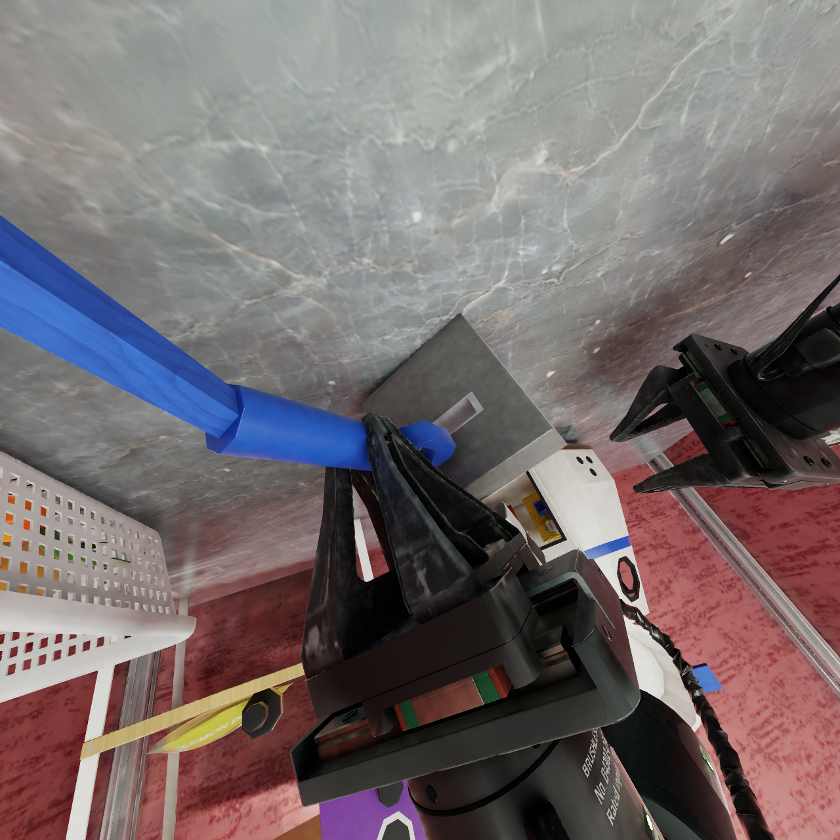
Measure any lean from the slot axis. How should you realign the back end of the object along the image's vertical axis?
Tilt it up
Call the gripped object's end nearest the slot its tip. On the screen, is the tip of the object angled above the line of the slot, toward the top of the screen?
Yes
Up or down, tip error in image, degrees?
Up 3.7°
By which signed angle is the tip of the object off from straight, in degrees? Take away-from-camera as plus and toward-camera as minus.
+5.8°
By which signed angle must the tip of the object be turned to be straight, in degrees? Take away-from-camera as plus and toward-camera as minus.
-5.8°
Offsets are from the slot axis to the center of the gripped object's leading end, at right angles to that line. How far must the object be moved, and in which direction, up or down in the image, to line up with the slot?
23 mm up
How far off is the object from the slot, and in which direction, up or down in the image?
23 mm down
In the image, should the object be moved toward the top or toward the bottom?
Top
